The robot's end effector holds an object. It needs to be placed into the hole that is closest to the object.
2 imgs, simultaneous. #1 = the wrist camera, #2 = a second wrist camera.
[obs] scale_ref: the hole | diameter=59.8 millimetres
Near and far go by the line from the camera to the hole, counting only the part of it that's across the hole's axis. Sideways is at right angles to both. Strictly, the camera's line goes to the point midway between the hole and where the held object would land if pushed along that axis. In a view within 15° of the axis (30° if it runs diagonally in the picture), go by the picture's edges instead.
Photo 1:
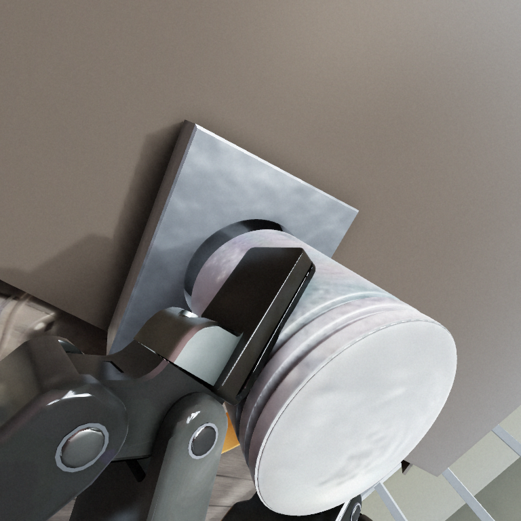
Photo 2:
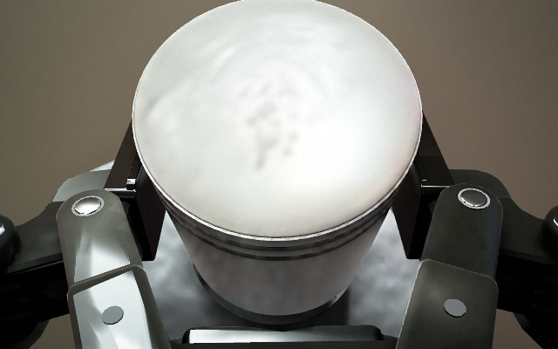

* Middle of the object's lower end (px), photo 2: (278, 222)
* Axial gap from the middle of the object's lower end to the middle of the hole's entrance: 1.34 cm
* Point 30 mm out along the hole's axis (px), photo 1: (274, 318)

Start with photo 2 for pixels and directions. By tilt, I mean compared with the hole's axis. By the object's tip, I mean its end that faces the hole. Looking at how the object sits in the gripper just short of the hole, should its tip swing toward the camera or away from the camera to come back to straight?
Its tip should swing 2.5° away from the camera.
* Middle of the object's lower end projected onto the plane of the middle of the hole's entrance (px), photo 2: (275, 234)
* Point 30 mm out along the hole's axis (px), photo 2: (284, 206)
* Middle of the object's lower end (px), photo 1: (258, 293)
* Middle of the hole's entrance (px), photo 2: (276, 234)
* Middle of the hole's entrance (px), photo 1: (247, 278)
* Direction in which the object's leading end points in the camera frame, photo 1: [-0.40, -0.37, 0.84]
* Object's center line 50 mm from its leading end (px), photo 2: (277, 145)
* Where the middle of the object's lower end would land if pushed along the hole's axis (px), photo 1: (247, 278)

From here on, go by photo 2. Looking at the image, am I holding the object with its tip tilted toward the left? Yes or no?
No

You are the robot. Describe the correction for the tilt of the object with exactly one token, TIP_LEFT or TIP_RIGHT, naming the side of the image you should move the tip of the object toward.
TIP_LEFT
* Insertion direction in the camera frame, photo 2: [-0.08, 0.38, 0.92]
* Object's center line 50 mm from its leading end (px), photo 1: (325, 373)

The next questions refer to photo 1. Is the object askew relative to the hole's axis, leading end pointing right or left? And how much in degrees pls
Left, 3.4 deg
